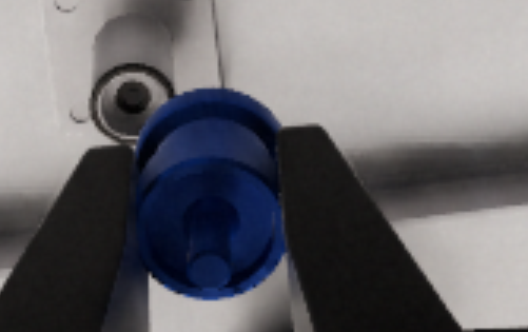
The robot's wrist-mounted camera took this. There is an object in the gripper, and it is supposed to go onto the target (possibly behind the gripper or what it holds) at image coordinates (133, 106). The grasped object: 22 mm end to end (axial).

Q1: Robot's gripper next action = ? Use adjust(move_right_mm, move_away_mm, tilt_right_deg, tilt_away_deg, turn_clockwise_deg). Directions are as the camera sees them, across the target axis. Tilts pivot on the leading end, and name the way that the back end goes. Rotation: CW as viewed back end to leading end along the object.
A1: adjust(-7.2, -3.0, 3, 0, 0)
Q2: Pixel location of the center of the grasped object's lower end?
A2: [212, 158]
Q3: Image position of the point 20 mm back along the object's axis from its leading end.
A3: [209, 260]
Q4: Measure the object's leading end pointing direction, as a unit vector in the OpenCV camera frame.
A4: [-0.05, -0.25, 0.97]
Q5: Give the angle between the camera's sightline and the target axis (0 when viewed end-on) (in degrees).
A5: 22°
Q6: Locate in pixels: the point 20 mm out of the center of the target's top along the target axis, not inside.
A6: [133, 197]
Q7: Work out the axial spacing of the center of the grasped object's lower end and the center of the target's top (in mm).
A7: 6.5 mm
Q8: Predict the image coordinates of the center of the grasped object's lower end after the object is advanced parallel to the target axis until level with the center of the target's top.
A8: [209, 130]
